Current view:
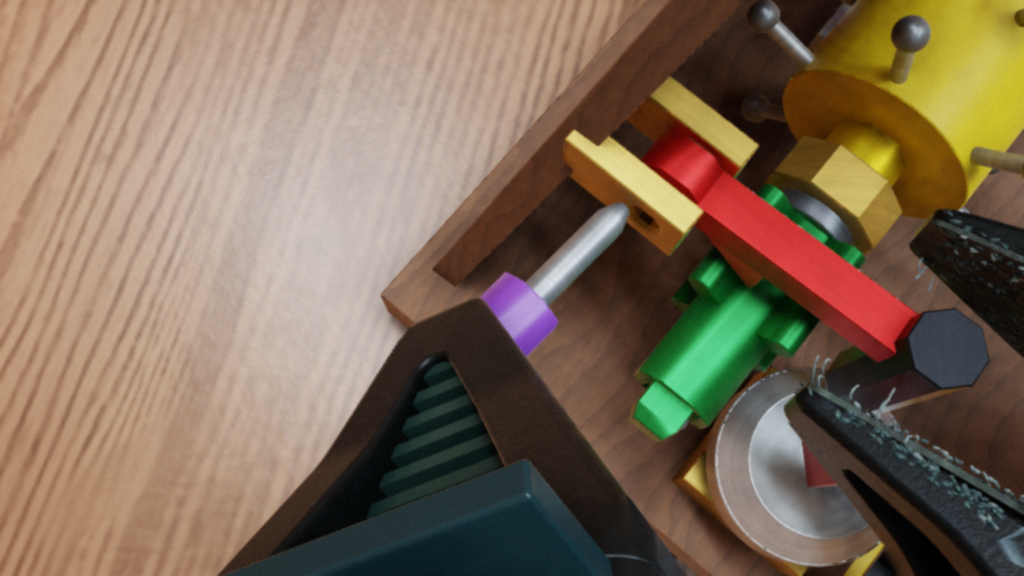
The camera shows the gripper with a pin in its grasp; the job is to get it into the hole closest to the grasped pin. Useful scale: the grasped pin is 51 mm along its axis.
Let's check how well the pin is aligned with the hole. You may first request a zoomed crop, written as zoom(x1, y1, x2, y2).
zoom(440, 120, 670, 350)
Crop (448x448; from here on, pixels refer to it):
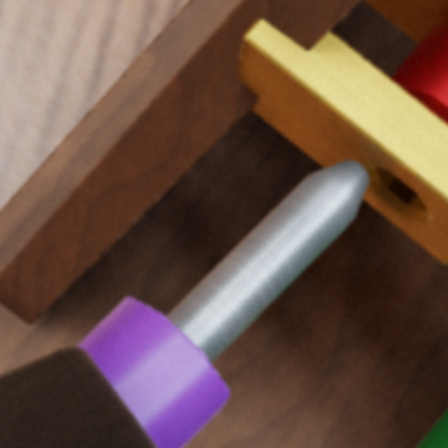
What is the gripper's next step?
Tilt the pin's rear end 4° right and 2° farther from the camera, pivoting on its leading end. Shift the pin 4.2 mm right and 3.0 mm farther from the camera. Then slide it straight in.
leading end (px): (359, 169)
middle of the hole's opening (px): (396, 194)
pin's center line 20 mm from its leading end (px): (215, 313)
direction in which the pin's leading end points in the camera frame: [0.69, -0.69, 0.22]
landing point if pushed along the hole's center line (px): (368, 158)
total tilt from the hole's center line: 5°
